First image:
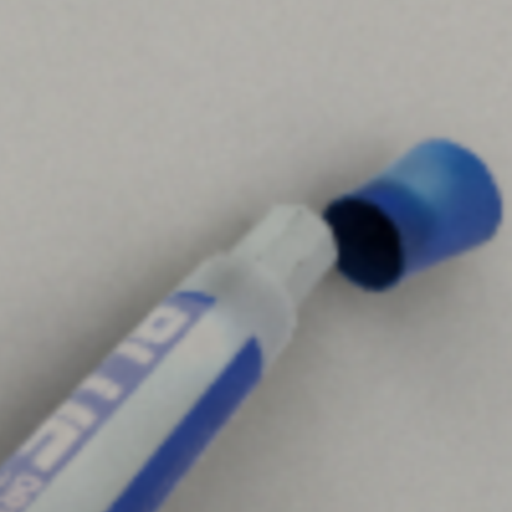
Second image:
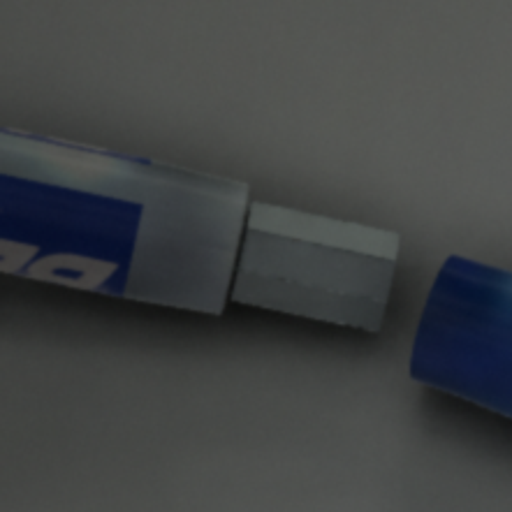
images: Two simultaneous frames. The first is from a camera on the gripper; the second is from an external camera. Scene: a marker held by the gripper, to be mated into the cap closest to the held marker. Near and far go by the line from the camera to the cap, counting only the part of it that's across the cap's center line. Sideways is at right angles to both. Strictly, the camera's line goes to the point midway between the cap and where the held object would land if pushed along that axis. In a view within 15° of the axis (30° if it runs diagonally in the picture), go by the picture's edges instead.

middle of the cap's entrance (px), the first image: [362, 243]
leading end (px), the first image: [298, 240]
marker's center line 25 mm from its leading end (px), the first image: [225, 324]
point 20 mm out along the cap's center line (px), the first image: [277, 291]
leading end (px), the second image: [388, 282]
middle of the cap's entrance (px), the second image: [433, 317]
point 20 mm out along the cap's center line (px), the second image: [276, 265]
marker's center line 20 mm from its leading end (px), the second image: [225, 247]
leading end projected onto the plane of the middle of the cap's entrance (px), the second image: [447, 302]
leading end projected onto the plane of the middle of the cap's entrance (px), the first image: [329, 224]
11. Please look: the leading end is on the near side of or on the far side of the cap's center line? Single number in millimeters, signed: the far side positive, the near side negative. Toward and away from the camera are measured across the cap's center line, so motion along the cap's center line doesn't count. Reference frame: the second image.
6
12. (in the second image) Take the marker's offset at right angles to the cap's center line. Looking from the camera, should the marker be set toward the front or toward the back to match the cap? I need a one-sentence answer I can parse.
It should be set toward the front.
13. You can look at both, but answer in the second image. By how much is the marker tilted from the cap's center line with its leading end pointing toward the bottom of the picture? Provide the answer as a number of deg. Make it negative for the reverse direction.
-6.0
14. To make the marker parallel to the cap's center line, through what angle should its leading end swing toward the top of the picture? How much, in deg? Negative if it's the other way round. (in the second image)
-6.0
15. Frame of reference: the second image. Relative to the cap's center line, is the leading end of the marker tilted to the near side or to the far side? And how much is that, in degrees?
14.3 degrees to the far side
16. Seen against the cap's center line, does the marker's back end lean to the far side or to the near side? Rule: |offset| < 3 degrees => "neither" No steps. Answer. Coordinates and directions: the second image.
near side
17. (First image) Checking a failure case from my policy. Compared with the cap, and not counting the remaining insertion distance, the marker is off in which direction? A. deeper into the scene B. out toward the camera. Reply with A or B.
A
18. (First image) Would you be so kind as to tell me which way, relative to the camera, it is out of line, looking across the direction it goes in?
Away from the camera
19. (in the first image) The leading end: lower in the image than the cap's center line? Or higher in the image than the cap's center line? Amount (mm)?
5 mm higher
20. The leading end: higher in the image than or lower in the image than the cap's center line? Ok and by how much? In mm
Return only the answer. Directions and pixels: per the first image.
5 mm higher
